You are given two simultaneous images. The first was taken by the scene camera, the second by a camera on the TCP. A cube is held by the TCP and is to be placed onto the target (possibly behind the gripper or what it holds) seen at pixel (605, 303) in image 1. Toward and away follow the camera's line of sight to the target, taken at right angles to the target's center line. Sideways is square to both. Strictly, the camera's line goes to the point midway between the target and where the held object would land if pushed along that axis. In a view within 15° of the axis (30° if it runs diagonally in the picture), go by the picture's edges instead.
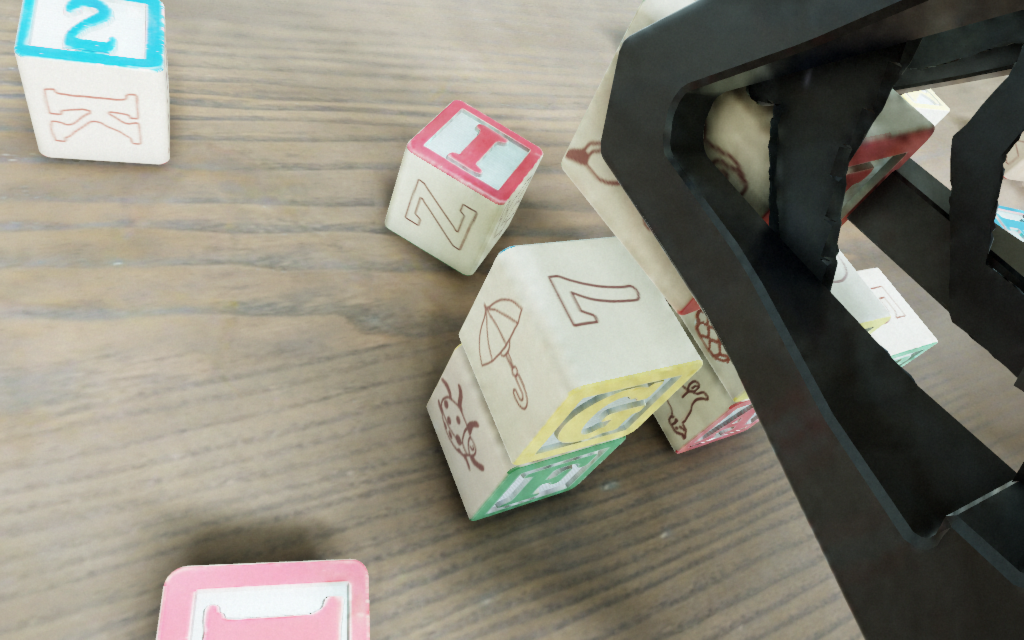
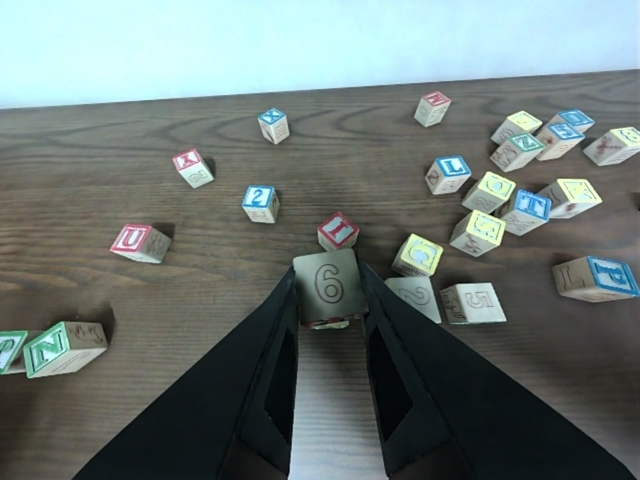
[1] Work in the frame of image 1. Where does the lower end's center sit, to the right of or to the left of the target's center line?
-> Right
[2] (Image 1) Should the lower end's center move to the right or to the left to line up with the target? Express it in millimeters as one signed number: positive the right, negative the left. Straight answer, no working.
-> -1.5
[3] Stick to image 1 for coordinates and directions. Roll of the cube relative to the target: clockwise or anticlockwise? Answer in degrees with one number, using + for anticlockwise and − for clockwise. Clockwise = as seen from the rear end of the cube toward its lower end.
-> 9.0
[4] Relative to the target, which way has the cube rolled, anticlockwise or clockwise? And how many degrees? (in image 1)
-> Anticlockwise, 9.0°
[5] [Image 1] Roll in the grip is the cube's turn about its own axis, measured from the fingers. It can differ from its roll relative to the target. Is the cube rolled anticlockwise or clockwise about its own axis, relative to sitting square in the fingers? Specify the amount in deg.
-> Anticlockwise, 7.5°
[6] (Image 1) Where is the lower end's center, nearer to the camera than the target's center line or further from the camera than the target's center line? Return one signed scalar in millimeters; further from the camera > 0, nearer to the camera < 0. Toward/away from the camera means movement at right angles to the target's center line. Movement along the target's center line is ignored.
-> 1.7
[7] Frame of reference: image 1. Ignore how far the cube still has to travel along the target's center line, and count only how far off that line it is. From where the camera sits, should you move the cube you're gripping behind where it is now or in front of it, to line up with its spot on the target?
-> In front
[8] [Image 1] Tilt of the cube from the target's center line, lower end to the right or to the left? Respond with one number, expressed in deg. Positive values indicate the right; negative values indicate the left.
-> 0.9
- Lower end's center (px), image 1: [677, 223]
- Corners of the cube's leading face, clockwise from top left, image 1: [556, 170], [680, 149], [793, 274], [674, 320]
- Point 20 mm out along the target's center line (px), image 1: [662, 228]
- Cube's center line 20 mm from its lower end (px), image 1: [753, 121]
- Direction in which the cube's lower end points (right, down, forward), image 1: [-0.33, 0.59, 0.74]
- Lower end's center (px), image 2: [328, 295]
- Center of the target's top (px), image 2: [325, 301]
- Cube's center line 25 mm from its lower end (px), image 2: [328, 285]
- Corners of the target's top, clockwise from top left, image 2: [304, 279], [345, 278], [348, 325], [303, 325]
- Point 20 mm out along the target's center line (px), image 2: [324, 295]
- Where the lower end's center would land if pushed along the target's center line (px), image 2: [328, 301]
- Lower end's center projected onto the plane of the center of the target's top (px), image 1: [616, 303]
